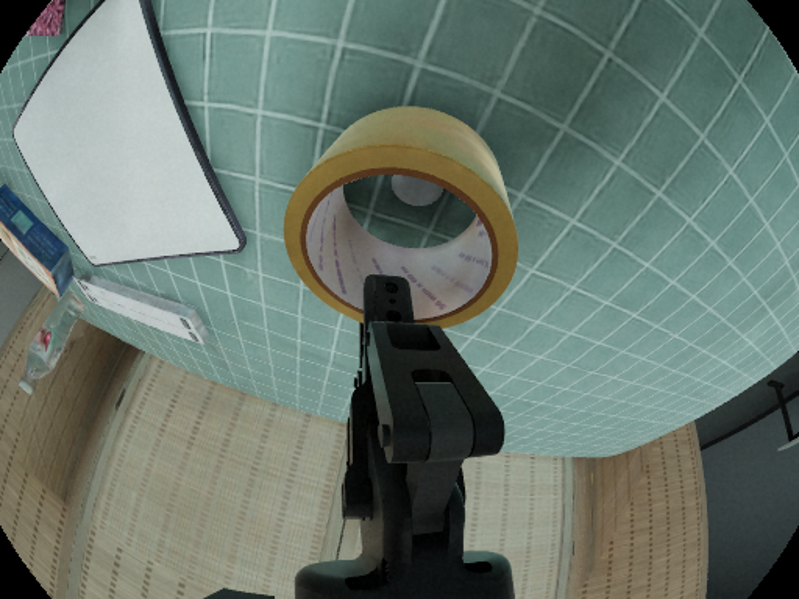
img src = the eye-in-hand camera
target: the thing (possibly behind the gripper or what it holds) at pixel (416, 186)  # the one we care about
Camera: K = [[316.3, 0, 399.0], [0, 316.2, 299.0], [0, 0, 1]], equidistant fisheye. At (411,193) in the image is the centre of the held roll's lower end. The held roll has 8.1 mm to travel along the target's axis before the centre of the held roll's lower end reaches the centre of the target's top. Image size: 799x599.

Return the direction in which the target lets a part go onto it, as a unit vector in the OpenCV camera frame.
[0.15, -0.76, 0.64]
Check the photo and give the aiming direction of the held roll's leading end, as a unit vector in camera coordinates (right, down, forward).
[0.14, -0.74, 0.66]
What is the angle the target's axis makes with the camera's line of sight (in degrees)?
30°
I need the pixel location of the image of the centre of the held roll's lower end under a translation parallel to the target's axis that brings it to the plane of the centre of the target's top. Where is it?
(412,186)
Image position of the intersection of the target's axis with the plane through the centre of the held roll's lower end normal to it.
(415,193)
